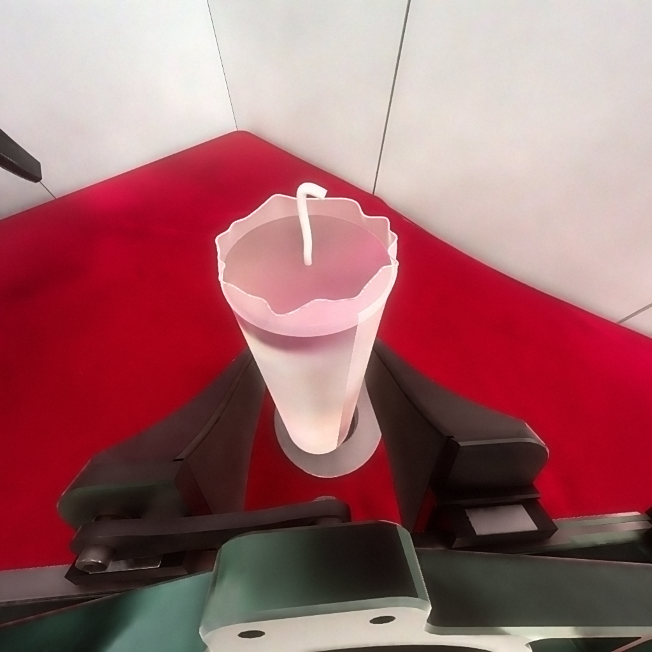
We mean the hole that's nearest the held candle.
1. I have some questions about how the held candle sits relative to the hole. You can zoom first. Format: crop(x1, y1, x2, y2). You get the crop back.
crop(200, 240, 450, 490)
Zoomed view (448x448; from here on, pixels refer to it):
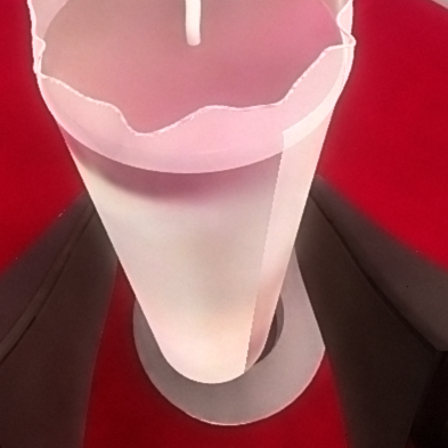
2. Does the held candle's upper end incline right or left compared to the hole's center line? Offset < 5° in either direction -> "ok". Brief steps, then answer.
Bottom at x=211, y=322
50 mm back along its center line: x=209, y=280
If it were straight, that would be at x=211, y=292
The difference has a component of 1.9 px left
At about 2.91 px/mm, that's 1.9 / 2.91 = 0.7 mm
Its upper end leans asin(0.7 / 50) = 1° that way, so its bottom points right
Answer: ok
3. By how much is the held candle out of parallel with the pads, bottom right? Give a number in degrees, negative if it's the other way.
0
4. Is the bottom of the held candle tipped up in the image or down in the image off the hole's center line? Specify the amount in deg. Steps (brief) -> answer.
Bottom at x=211, y=322
50 mm back along its center line: x=209, y=280
If it were straight, that would be at x=211, y=292
The difference has a component of 12.2 px up in the image
At about 2.92 px/mm, that's 12.2 / 2.92 = 4.2 mm
Its upper end leans asin(4.2 / 50) = 5° that way, so its bottom points down in the image
Answer: 5° down
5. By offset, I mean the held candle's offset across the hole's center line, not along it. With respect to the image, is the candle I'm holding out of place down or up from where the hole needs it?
down
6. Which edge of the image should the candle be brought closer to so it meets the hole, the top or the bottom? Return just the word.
top
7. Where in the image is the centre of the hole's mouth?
x=230, y=310
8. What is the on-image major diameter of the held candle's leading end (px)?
115
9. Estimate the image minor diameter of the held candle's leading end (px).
111
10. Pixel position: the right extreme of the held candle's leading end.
x=267, y=322
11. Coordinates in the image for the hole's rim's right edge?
x=284, y=311
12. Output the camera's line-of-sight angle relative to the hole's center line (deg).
13
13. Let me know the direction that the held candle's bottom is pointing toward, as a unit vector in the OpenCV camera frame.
[-0.01, 0.59, 0.81]
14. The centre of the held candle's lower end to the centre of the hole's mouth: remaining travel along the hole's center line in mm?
Hard to tell from nearly end-on: about 2 to 26 mm. A look from the side would settle it.
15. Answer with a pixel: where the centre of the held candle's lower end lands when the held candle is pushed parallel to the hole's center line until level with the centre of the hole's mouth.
x=212, y=327
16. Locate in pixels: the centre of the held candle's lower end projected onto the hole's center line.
x=231, y=305
